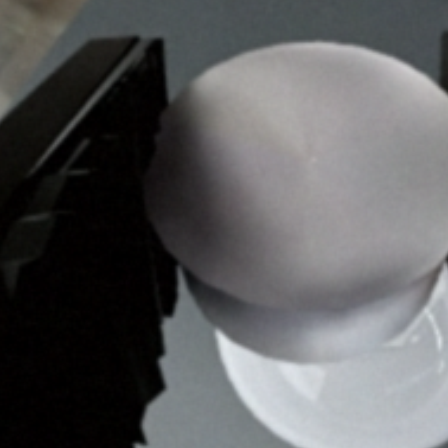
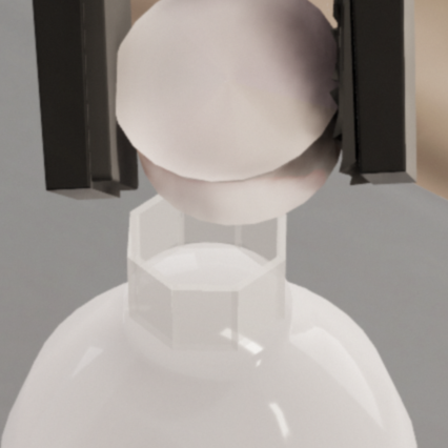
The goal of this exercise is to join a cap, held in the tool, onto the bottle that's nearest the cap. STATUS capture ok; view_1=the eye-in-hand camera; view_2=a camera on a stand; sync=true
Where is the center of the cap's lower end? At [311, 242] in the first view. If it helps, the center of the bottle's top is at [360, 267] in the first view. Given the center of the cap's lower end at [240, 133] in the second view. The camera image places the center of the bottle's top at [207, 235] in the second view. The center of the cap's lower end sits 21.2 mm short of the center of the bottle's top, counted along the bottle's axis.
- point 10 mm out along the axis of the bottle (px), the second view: [207, 188]
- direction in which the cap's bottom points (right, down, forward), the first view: [0.06, 0.68, 0.73]
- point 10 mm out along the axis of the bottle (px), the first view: [358, 254]
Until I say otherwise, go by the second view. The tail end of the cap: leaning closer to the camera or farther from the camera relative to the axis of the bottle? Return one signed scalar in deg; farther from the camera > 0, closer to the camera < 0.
-19
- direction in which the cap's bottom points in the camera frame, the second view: [0.14, 0.43, 0.89]
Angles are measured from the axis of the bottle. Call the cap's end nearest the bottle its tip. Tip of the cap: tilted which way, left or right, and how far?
7° to the right
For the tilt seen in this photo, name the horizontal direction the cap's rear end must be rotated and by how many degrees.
Right, 7°
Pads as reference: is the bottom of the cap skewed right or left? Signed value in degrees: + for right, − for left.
0
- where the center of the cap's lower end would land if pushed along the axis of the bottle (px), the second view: [240, 234]
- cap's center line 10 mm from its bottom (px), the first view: [311, 193]
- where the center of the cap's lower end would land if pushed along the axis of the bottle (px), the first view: [326, 273]
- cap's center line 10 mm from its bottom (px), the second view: [232, 99]
